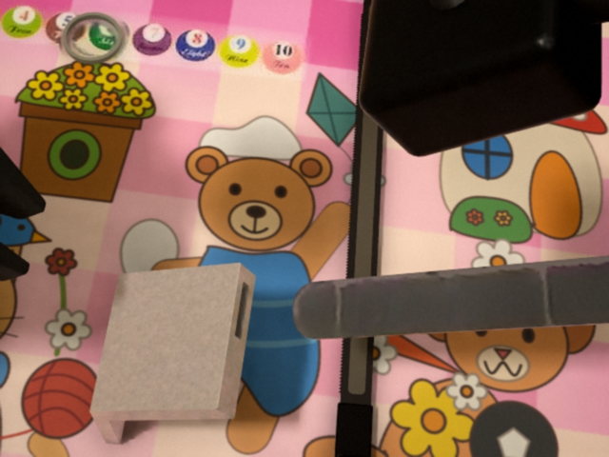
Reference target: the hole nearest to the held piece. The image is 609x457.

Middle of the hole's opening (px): [242, 310]
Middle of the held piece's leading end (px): [294, 311]
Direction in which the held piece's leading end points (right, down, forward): [-0.89, 0.10, 0.45]
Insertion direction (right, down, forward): [-0.89, 0.10, 0.44]
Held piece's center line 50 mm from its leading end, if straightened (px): [436, 302]
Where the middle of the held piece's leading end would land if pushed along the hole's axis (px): [245, 314]

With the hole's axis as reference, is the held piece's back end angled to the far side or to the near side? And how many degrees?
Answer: Near side, 1°

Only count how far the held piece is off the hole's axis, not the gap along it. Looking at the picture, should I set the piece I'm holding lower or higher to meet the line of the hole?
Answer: higher

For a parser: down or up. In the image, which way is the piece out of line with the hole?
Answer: down

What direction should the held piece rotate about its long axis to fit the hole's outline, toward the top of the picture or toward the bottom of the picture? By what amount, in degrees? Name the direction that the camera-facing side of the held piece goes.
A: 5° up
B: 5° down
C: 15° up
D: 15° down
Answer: C

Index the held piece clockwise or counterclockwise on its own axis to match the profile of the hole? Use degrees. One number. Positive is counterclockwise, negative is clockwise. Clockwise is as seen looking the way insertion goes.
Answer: -15

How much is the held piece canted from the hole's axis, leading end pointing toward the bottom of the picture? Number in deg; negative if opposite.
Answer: 0
